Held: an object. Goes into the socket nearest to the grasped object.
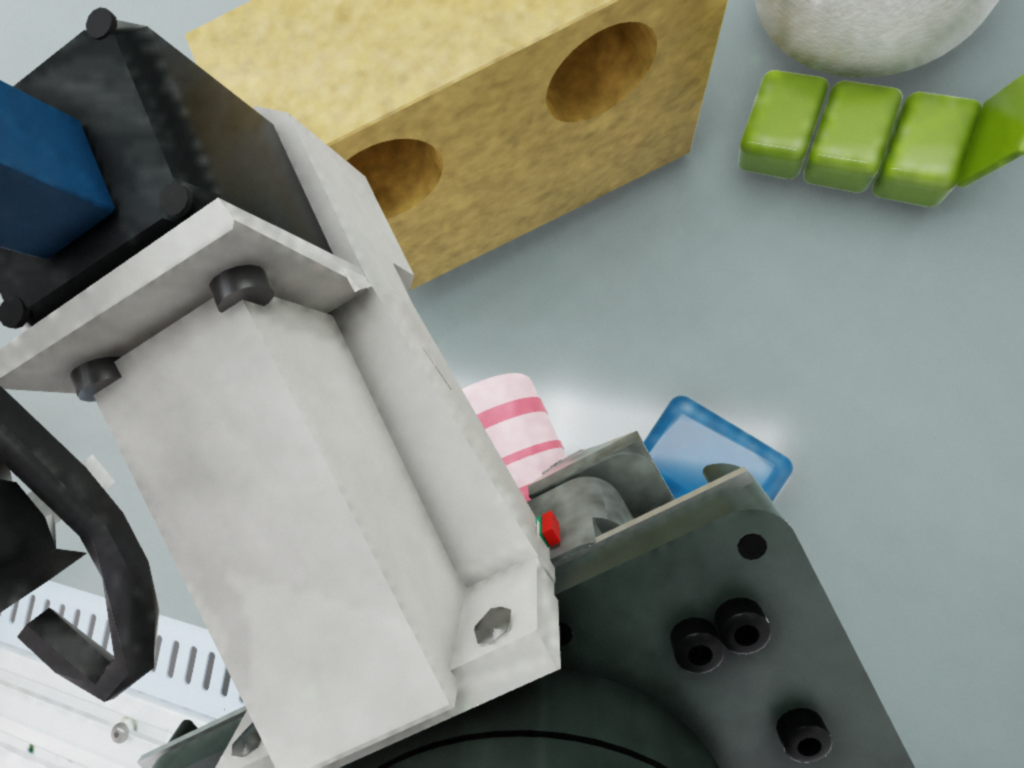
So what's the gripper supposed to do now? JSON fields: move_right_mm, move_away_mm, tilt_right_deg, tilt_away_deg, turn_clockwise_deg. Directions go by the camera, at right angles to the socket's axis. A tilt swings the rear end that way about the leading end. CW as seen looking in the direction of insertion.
{"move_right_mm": 1.7, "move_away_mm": -1.7, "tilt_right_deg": 1, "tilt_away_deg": 1, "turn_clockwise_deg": 0}
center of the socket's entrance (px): (386,183)
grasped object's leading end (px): (477,396)
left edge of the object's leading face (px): (427,418)
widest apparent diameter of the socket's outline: 122 px
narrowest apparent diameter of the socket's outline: 74 px
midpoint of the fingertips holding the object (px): (534,500)
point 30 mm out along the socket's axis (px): (423,262)
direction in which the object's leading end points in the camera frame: [-0.40, -0.88, 0.26]
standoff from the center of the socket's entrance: 75 mm
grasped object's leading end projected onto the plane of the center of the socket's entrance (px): (382,188)
